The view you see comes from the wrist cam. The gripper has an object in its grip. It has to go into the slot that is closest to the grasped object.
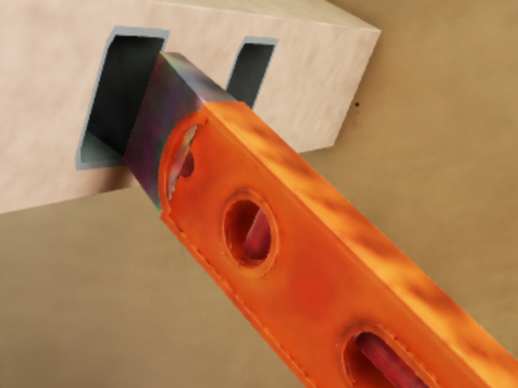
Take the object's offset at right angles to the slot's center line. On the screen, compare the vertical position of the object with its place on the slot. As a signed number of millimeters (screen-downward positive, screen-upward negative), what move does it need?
+3.7 mm
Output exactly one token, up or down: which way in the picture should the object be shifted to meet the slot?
down
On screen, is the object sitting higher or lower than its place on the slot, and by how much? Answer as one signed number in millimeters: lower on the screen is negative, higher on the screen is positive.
+3.7 mm
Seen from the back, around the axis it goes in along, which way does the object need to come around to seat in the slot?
Clockwise
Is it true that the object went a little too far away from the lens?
Yes
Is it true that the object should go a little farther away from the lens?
No
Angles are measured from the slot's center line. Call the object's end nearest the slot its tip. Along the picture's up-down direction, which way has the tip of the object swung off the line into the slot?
Upward
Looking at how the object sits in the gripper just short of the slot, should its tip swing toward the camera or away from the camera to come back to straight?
Its tip should swing 5° toward the camera.
